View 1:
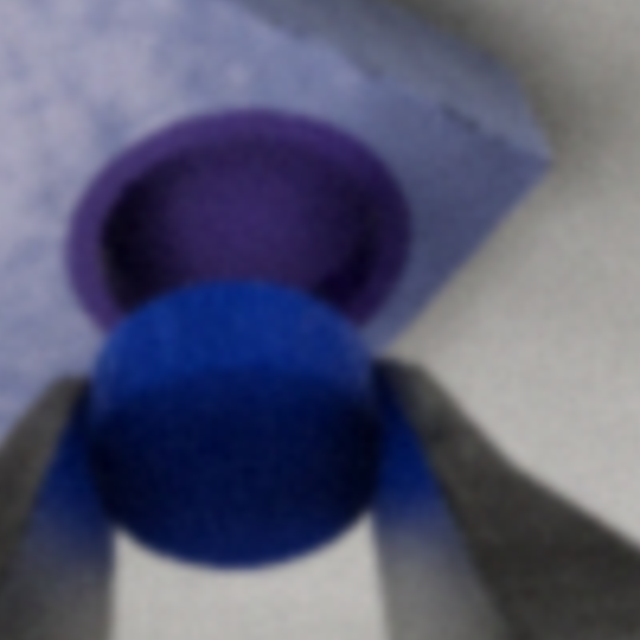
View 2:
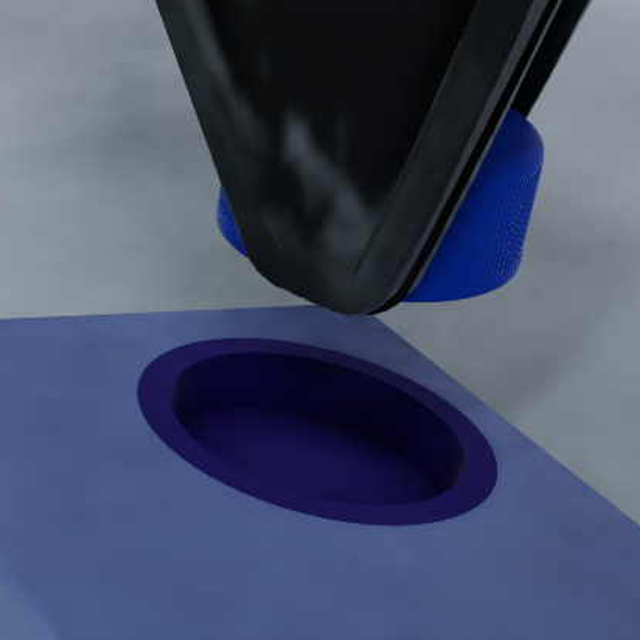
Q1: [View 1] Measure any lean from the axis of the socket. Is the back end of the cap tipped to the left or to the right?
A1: left
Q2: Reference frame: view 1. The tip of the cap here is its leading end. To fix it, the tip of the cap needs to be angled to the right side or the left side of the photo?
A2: It needs to be angled to the left side.
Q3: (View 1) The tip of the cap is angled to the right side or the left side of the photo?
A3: It is angled to the right side.
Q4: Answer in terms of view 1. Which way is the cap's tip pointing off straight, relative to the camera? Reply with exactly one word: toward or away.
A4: away
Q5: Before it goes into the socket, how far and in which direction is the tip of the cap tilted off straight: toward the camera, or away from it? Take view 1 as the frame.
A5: 4.3° away from the camera
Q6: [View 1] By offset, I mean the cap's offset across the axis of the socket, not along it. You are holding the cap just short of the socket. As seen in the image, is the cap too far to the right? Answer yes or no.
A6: No
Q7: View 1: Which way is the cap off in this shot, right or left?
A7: It's off to the left.
